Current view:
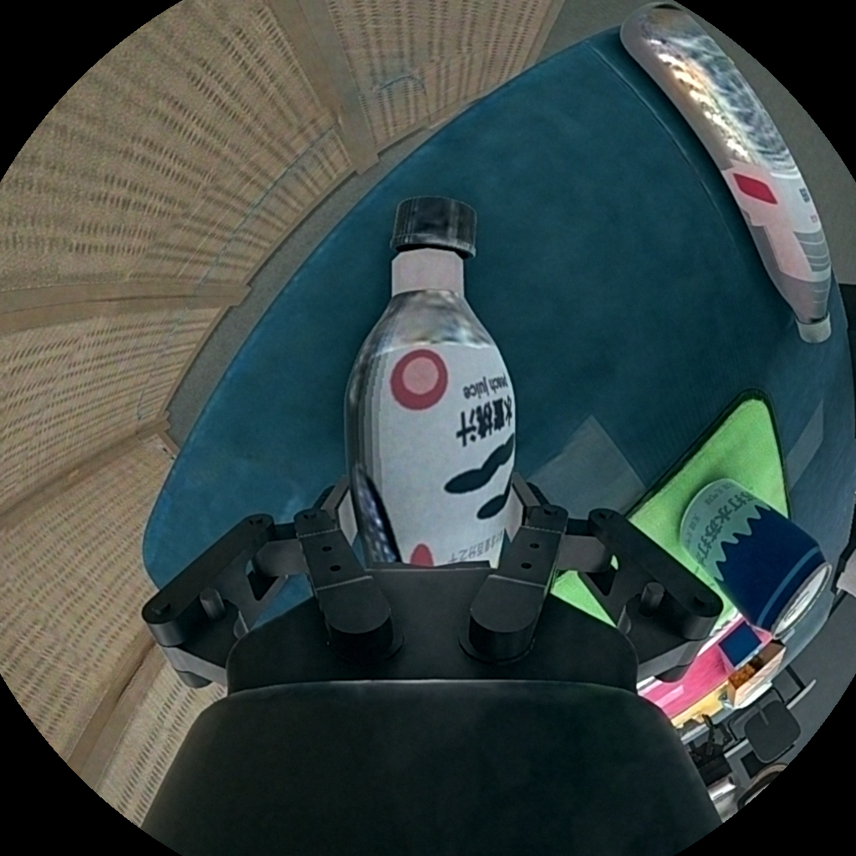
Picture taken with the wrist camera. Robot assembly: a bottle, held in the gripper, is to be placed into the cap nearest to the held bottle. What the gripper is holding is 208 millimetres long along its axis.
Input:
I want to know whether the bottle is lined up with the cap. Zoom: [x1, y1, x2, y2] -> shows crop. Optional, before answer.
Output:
[320, 210, 610, 500]
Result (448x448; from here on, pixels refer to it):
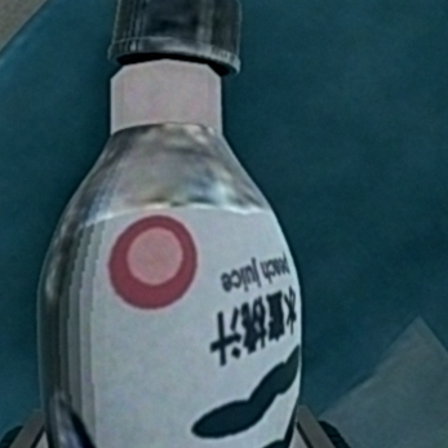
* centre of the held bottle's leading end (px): [165, 77]
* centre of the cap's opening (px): [173, 65]
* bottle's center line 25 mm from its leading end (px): [167, 170]
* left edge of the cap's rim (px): [115, 60]
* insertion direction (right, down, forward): [0.11, -0.95, -0.30]
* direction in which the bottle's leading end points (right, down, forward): [-0.02, -0.98, -0.18]
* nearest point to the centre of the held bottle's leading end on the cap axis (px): [172, 77]
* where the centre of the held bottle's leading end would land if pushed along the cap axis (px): [166, 66]
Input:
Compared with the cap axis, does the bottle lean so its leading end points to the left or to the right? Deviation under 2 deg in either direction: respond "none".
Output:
left
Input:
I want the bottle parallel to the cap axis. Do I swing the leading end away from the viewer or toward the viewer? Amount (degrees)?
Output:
8 deg toward
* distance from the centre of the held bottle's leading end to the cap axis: 2 mm
